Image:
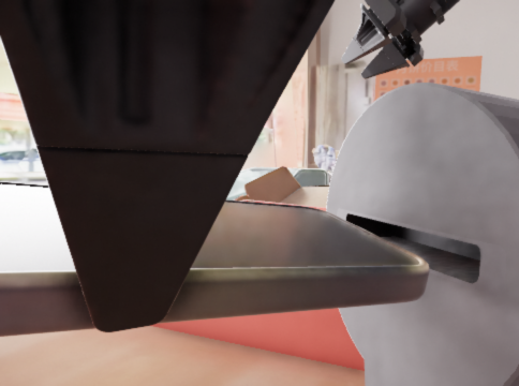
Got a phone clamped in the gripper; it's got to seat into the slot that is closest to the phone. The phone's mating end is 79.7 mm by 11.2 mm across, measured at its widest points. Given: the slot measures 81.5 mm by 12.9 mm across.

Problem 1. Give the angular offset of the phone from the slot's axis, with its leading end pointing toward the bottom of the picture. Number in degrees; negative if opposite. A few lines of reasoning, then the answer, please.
Leading end at (367,243)
50 mm back along its center line: (239,240)
If it were straight, that would be at (237,255)
The difference has a component of 13.7 px toward the top of the picture
At about 3.2 px/mm, that's 13.7 / 3.2 = 4.3 mm
Its rear end leans asin(4.3 / 50) = 5° that way, so its leading end points toward the bottom of the picture
Answer: 5
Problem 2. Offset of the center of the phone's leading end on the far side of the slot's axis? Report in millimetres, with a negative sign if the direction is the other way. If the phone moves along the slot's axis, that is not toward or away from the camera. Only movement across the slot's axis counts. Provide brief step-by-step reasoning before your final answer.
Leading end at (367,243), slot at (398,241)
Gap along the axis ≈ 15.6 mm
Pushed straight in, it lands at (399,241)
Its miss has a component of 1.0 px nearer to the camera
Scale that way ≈ 1.56 px/mm
Offset = 1.0 / 1.56 = 0.6 mm
Answer: -0.6
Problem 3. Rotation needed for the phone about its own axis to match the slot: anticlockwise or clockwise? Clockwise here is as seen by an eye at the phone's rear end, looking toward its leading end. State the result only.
anticlockwise
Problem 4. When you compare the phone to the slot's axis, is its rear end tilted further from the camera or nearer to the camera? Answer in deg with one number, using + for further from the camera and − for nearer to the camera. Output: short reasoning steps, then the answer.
If it were straight, the phone would be seen about 56° from end-on
It's seen about 53° from end-on
Its rear end leans 56 - 53 = 3° nearer to the camera, so its leading end points further from the camera
Answer: -3
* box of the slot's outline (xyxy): [345, 213, 481, 286]
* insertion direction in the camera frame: [0.86, 0.00, 0.52]
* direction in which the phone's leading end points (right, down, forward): [0.83, 0.09, 0.55]
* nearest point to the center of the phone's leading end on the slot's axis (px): (366,244)
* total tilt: 6°
